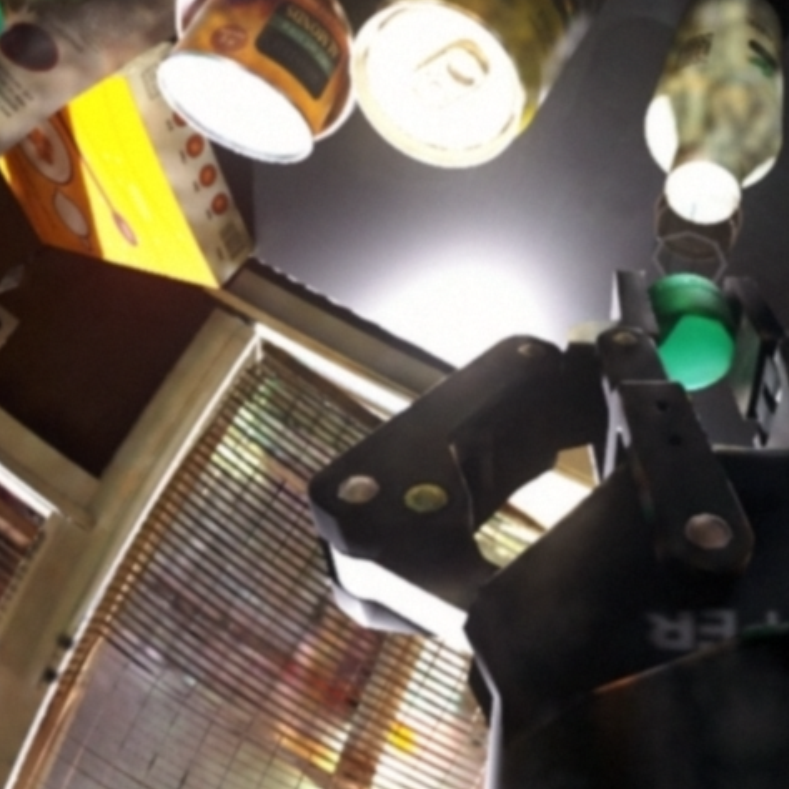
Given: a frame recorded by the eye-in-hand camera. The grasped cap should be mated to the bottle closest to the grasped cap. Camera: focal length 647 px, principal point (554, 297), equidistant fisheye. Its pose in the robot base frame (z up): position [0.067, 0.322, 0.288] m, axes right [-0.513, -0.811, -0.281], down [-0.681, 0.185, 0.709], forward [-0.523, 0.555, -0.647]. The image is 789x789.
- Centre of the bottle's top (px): (688, 260)
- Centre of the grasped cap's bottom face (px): (680, 314)
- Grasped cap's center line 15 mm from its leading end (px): (688, 346)
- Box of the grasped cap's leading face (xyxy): [635, 273, 726, 352]
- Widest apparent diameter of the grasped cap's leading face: 92 px
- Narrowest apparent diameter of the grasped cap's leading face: 78 px
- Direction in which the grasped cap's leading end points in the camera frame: [0.04, -0.51, 0.86]
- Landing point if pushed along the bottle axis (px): (686, 288)
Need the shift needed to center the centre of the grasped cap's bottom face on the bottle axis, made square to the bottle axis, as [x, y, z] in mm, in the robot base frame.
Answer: [9.6, -4.9, 0.0]
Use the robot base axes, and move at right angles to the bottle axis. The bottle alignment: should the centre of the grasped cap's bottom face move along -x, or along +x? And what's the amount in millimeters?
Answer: +x, 9.6 mm
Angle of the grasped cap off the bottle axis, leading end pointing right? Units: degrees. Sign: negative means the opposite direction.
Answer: -13.4
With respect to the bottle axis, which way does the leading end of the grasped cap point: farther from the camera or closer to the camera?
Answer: Farther
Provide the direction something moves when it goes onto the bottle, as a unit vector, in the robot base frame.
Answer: [0.00, 0.00, -1.00]
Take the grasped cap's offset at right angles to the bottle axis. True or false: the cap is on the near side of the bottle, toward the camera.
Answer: False
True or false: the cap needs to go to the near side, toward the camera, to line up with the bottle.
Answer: True
